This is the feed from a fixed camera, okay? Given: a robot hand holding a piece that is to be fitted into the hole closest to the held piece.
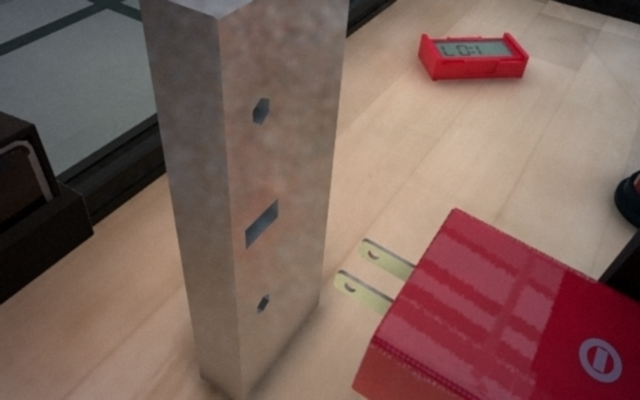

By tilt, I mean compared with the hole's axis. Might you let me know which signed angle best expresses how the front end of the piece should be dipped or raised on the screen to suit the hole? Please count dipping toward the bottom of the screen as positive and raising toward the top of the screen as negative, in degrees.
+4°

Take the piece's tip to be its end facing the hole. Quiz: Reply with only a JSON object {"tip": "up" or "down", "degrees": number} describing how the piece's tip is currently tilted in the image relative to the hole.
{"tip": "up", "degrees": 4}

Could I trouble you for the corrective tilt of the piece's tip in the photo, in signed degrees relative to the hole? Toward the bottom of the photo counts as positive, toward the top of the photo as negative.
+4°

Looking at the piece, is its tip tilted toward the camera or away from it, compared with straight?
toward

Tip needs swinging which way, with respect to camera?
Away from the camera.

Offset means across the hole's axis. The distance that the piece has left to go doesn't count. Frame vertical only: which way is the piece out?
Toward the top

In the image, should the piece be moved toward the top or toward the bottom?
Bottom

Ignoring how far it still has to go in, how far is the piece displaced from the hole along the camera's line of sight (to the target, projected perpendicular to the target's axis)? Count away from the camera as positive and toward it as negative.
+3.6 mm

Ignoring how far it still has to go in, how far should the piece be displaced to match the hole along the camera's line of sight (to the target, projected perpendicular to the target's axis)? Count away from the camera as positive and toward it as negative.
-3.6 mm

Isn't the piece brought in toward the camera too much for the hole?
No
